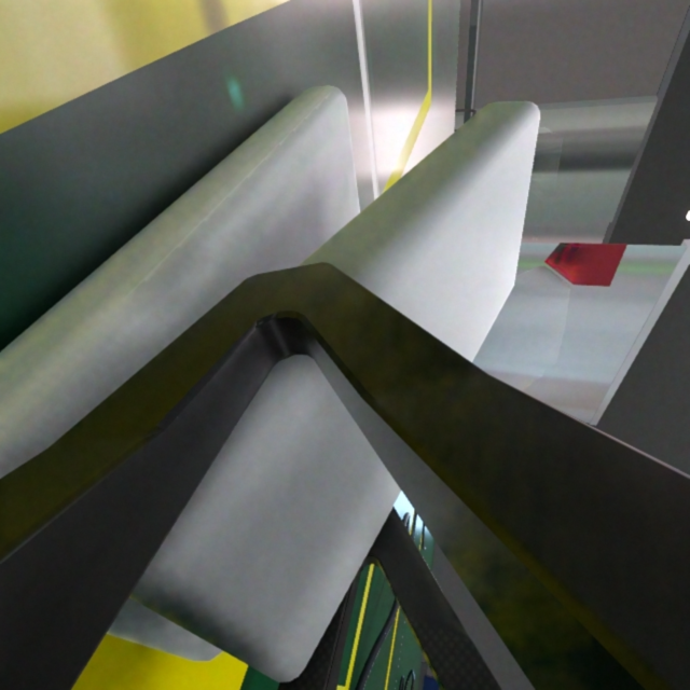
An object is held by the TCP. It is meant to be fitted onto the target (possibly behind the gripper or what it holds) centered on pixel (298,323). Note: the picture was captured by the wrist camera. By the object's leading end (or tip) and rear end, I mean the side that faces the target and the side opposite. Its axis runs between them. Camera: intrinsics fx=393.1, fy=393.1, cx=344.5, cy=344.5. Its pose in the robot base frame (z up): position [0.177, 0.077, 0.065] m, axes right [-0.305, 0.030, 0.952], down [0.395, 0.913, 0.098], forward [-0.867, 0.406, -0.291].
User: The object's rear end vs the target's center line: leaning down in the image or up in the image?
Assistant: Down

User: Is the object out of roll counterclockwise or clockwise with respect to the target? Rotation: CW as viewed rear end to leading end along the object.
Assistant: Clockwise

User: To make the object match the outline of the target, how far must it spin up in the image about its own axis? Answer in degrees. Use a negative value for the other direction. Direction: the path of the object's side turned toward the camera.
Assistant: -2

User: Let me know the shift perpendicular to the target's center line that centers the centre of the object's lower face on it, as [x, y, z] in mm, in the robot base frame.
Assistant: [4.0, 1.1, 0.0]

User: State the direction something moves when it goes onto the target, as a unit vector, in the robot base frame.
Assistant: [0.00, 0.00, -1.00]

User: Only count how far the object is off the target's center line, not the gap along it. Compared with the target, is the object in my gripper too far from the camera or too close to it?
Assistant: It's too far from the camera.

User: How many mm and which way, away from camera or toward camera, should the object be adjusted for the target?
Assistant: 3.3 mm toward the camera.

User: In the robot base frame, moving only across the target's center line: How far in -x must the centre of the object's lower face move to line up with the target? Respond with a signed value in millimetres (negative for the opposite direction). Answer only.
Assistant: -4.0

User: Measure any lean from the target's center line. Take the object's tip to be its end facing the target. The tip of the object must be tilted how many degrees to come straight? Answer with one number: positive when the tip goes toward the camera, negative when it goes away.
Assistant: +14°

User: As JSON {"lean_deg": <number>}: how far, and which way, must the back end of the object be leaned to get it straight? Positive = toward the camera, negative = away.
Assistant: {"lean_deg": -14}
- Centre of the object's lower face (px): (379, 321)
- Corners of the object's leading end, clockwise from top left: (26, 486), (481, 104), (470, 278), (233, 630)
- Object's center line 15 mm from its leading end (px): (430, 335)
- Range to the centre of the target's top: 11.3 cm
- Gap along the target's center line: 22.8 mm
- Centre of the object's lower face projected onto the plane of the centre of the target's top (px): (303, 314)
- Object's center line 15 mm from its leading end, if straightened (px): (434, 325)
